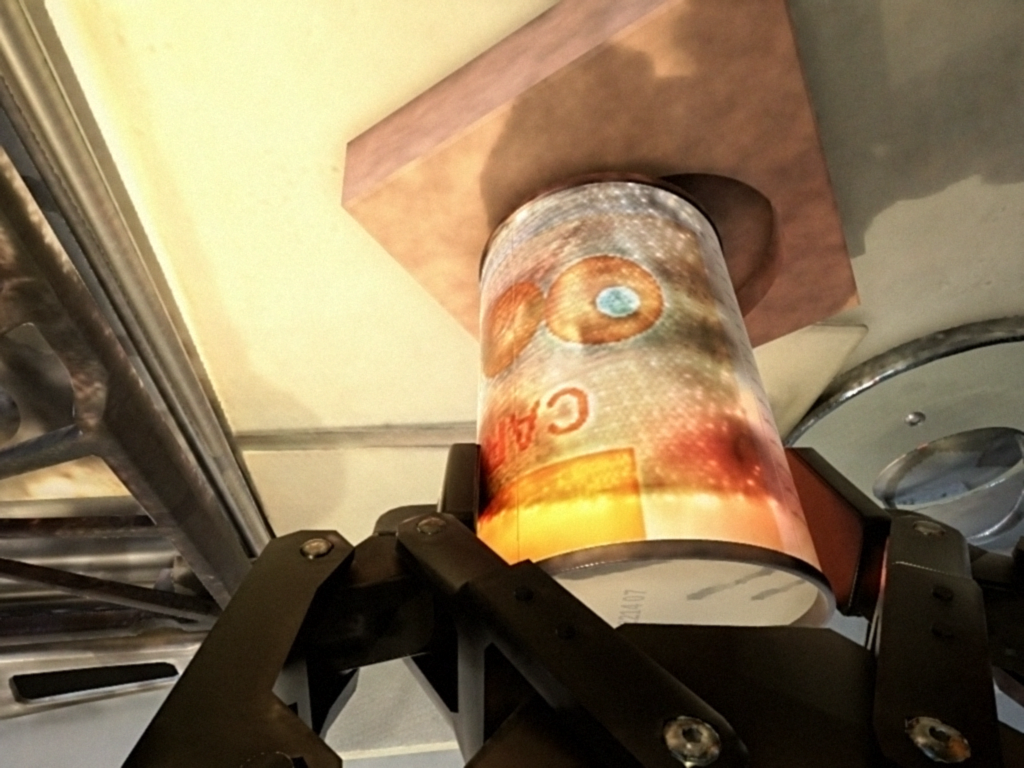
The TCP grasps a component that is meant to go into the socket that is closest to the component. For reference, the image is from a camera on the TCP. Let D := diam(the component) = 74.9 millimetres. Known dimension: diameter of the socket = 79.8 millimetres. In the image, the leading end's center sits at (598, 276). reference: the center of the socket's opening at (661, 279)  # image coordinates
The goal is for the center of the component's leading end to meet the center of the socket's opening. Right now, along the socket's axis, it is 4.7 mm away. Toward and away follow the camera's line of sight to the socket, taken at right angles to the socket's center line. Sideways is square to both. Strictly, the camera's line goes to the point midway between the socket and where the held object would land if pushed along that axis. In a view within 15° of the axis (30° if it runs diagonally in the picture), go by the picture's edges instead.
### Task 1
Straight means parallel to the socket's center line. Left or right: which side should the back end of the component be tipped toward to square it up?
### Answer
Right
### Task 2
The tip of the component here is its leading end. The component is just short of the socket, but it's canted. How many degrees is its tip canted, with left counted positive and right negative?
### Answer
-4.9°
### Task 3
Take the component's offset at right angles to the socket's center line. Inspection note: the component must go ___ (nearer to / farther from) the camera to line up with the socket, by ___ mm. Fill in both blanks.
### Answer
Farther from, 15.1 mm
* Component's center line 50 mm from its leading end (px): (615, 404)
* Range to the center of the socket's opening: 22.5 cm
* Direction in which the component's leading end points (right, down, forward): [-0.01, -0.78, 0.62]
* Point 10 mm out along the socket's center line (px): (668, 300)
